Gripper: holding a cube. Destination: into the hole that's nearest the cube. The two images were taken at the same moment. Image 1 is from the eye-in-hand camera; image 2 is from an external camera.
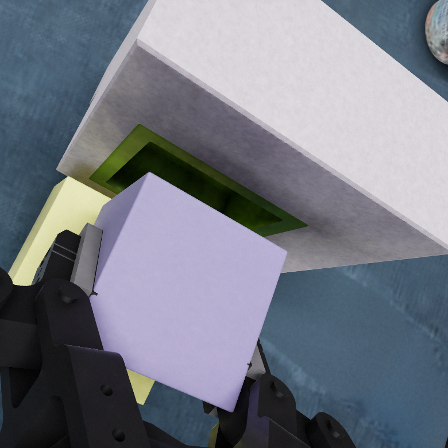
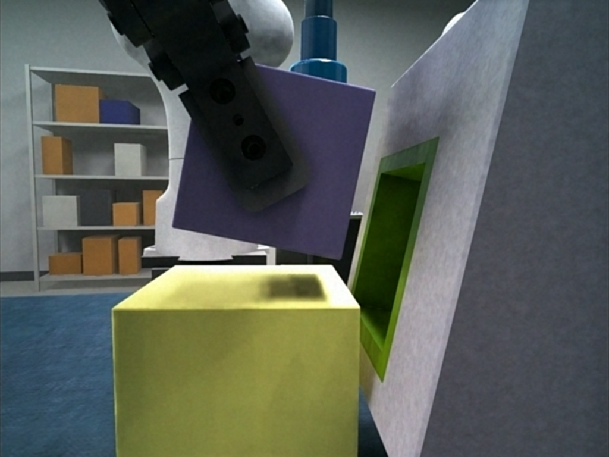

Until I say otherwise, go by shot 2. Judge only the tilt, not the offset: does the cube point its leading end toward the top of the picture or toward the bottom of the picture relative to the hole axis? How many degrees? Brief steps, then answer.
Leading end at (346, 179)
50 mm back along its center line: (203, 149)
If it were straight, that would be at (203, 148)
The difference has a component of 1.5 px toward the bottom of the picture
At about 2.96 px/mm, that's 1.5 / 2.96 = 0.5 mm
Its tail end leans asin(0.5 / 50) = 1° that way, so its leading end points toward the top of the picture
So: Up, 1°
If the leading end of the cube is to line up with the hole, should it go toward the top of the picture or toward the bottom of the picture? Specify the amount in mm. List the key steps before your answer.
Leading end at (346, 179), hole at (381, 247)
Gap along the axis ≈ 16.6 mm
Pushed straight in, it lands at (392, 189)
Its miss has a component of 58.7 px toward the top of the picture
Scale that way ≈ 2.88 px/mm
Offset = 58.7 / 2.88 = 20.4 mm
So: Down, 20.4 mm
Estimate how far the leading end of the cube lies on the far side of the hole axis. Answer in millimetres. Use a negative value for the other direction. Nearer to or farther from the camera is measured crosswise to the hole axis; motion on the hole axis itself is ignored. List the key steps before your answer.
Shot 2: leading end at (346, 179), hole at (381, 247)
Shot 1: leading end at (187, 225), hole at (186, 199)
Let g be the gap along the axis, d the offset away from shot 2's camera, and s the offset downward in shot 2
s ≈ -20.4 mm
In shot 2 it looks 16.4 mm out along the axis: 0.97 g + 0.24 d + 0.02 s = 16.4
In shot 1 it looks 3.6 mm across the axis (right is positive): -0.95 d - 0.3 s = 3.6
Solving: g = 16.7 mm, d = 2.7 mm
So: +2.7
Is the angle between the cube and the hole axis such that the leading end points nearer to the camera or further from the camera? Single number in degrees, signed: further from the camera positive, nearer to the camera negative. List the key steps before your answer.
If it were straight, the cube would be seen about 82° from end-on
It's seen about 82° from end-on
Its tail end leans 82 - 82 = 0°
So: 0
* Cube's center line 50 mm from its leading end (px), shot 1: (127, 368)
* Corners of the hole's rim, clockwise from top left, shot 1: (105, 182), (150, 140), (283, 220), (212, 240)
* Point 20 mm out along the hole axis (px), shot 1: (167, 245)
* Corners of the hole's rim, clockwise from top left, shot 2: (381, 172), (426, 162), (382, 352), (351, 303)
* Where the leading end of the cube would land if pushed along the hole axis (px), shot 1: (204, 184)
